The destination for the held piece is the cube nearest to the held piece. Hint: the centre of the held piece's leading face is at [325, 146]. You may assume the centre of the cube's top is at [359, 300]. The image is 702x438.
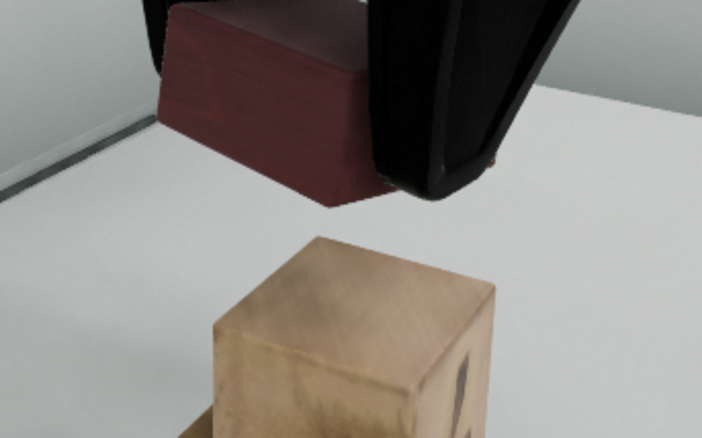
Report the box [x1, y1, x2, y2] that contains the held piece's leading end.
[152, 96, 496, 212]

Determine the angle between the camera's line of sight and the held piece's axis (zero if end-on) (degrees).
71.5

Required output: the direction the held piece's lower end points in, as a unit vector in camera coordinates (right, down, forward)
[-0.15, 0.96, 0.22]

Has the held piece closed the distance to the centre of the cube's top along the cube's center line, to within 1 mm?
no

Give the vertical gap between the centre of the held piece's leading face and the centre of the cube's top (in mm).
27.7

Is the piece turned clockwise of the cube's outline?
Yes.

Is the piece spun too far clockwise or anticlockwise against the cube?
clockwise

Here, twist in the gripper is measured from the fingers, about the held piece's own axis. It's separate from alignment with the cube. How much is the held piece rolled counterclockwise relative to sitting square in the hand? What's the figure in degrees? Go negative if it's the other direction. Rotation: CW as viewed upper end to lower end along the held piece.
-2.4

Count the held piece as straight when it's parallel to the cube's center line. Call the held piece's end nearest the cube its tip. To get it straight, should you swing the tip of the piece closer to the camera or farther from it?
farther

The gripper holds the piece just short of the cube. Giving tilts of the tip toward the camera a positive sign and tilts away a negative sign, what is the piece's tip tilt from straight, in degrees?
+4.1°

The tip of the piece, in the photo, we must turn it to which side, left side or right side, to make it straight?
right

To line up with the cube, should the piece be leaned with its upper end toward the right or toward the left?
Its upper end should be leaned toward the left.

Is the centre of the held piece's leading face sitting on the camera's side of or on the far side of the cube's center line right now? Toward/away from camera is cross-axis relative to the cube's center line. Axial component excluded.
camera's side
